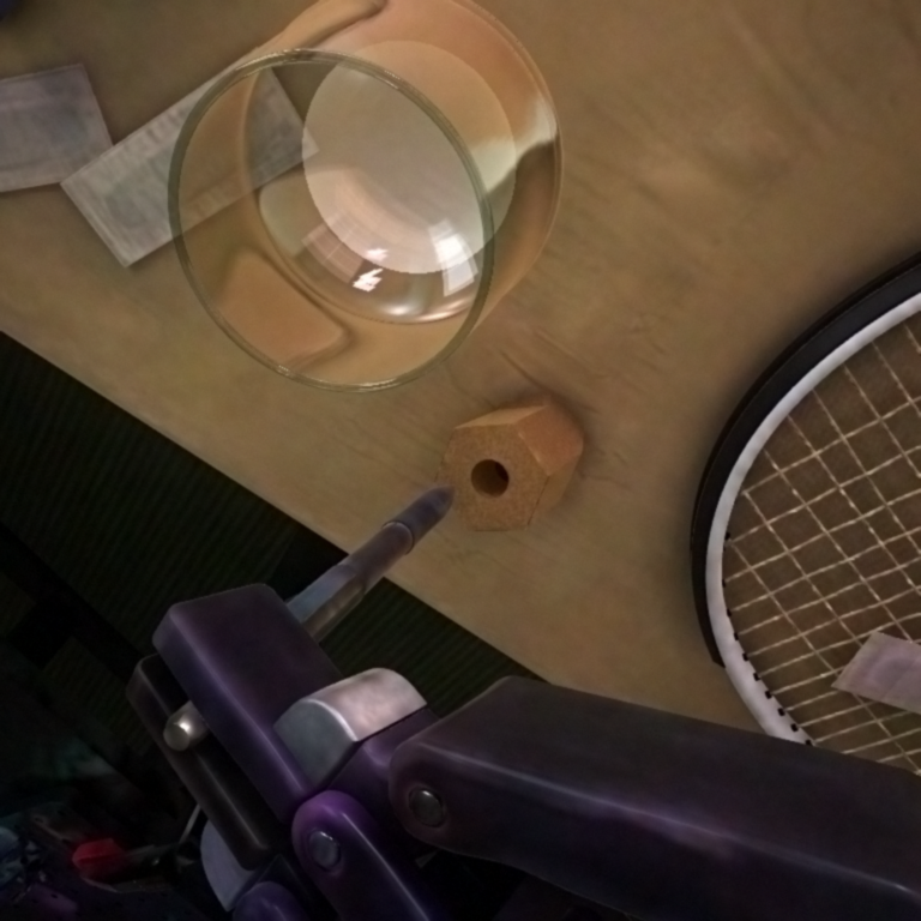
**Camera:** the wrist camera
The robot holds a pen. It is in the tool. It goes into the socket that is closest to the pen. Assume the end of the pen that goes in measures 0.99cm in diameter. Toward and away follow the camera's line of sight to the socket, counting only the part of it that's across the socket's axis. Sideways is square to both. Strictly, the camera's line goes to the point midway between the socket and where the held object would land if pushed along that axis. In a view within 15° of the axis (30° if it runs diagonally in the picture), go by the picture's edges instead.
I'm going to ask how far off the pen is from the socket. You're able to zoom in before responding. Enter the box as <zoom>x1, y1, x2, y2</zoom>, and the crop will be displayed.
<zoom>340, 360, 530, 550</zoom>
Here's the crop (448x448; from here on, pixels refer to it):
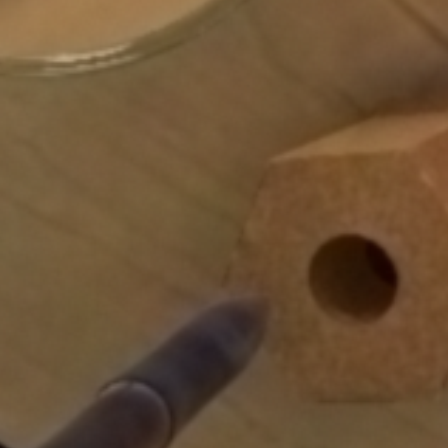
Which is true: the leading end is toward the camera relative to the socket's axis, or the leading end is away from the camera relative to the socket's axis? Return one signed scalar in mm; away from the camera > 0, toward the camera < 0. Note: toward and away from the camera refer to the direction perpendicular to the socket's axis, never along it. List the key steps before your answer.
Leading end at (265, 300), socket at (352, 280)
Gap along the axis ≈ 15.8 mm
Pushed straight in, it lands at (310, 274)
Its miss has a component of 33.1 px away from the camera
Scale that way ≈ 6.25 px/mm
Offset = 33.1 / 6.25 = 5.3 mm
Answer: 5.3
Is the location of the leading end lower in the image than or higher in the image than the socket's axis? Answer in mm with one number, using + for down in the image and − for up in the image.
-3.8
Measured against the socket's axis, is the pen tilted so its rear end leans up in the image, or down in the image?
down
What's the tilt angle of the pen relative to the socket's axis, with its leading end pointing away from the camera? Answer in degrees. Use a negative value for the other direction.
5
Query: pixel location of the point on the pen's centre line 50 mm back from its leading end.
(133, 418)
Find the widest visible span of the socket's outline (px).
94 px
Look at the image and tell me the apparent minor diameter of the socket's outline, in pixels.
86 px
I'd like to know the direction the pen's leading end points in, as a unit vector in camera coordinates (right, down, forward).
[0.28, -0.23, 0.93]
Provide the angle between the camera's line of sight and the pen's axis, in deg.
23°
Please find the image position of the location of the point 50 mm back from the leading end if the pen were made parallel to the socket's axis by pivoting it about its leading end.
(82, 406)
